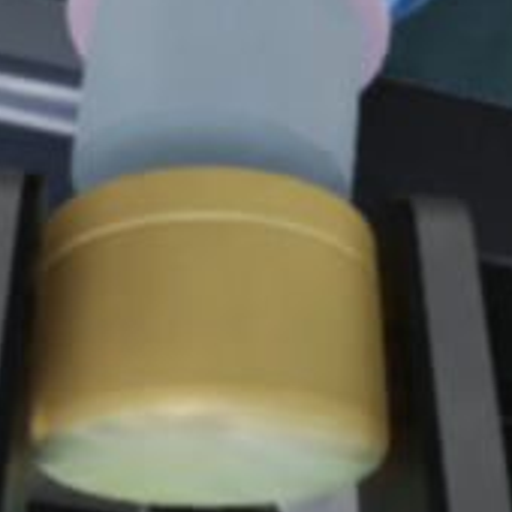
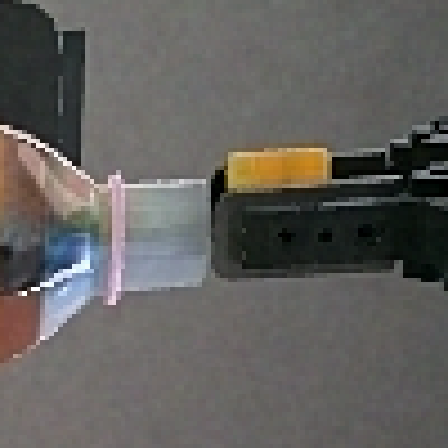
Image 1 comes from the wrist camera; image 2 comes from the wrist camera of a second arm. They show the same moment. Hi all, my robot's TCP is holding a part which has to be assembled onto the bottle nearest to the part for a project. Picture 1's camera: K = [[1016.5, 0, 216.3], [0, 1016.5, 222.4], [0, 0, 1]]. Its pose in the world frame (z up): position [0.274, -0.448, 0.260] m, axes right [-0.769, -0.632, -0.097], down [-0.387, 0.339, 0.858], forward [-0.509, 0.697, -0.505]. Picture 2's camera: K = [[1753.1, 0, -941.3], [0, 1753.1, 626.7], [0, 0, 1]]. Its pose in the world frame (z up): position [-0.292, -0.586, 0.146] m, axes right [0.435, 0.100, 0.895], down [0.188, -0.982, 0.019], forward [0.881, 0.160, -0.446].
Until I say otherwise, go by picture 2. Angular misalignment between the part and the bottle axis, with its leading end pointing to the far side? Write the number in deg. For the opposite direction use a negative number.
6
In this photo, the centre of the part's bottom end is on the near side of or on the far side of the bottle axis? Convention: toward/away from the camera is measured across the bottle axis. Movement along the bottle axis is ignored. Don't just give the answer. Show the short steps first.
Picture 2: leading end at [224, 218], bottle at [202, 231]
Picture 1: leading end at [207, 251], bottle at [210, 192]
Let g be the gap along the axis, d the offset away from picture 2's camera, and s the offset downward in picture 2
s ≈ -3.2 mm
In picture 2 it looks 4.7 mm out along the axis: 0.99 g - 0.11 d = 4.7
In picture 1 it looks 0.4 mm across the axis (right is positive): -0.97 d + 0.23 s = 0.4
Solving: g = 4.6 mm, d = -1.2 mm
=> Near side
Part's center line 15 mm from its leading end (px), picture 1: [206, 399]
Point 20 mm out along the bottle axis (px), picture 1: [186, 387]
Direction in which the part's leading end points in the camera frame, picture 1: [0.00, -0.87, 0.48]
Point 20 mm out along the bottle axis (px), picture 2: [294, 225]
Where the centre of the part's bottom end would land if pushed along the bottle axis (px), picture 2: [203, 219]
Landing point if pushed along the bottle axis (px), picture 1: [212, 211]
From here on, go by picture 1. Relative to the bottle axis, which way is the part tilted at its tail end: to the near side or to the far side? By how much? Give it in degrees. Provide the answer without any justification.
1 deg to the far side
